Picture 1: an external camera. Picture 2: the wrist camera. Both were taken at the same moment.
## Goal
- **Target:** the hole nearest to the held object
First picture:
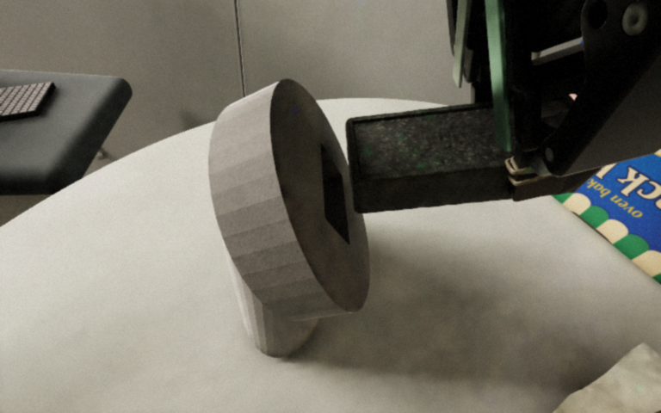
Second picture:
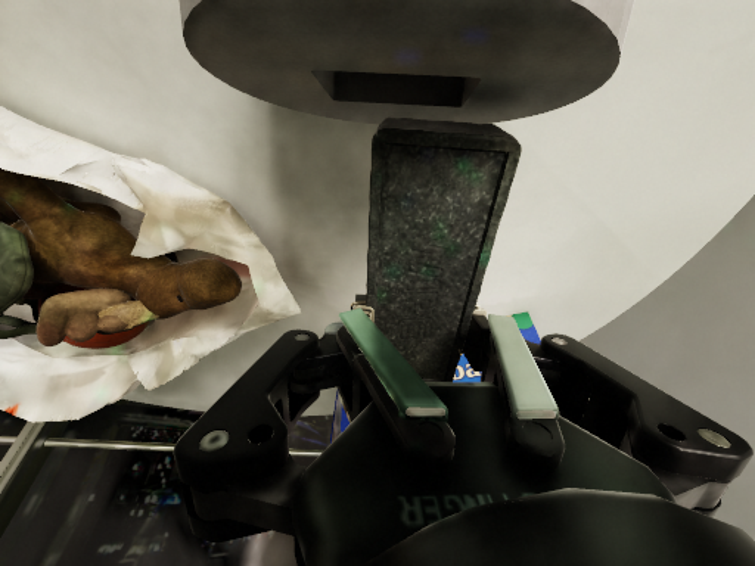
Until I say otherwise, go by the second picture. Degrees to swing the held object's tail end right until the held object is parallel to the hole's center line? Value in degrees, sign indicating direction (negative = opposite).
1

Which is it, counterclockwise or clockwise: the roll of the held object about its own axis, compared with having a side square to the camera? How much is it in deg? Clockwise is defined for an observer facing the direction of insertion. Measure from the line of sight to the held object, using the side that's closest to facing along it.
clockwise, 6 deg

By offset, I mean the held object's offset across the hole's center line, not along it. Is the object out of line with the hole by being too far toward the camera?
No

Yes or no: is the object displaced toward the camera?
No

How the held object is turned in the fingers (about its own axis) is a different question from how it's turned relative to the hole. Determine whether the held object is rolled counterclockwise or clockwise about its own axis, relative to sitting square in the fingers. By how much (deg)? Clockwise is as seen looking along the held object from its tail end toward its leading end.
counterclockwise, 8 deg

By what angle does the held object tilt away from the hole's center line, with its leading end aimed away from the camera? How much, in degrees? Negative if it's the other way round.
-18
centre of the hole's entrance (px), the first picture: (335, 193)
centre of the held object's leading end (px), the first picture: (348, 166)
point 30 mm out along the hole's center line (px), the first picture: (388, 176)
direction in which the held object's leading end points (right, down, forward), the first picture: [-0.99, 0.10, 0.06]
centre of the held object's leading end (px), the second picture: (444, 125)
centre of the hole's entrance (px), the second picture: (395, 91)
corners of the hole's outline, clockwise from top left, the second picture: (309, 69), (483, 77), (461, 107), (333, 100)
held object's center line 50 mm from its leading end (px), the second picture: (424, 249)
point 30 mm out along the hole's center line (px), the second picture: (389, 183)
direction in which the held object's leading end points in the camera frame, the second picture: [0.05, -0.82, -0.57]
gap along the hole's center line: 9.2 mm
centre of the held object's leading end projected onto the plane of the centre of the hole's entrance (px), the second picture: (447, 95)
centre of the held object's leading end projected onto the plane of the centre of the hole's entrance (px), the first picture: (334, 171)
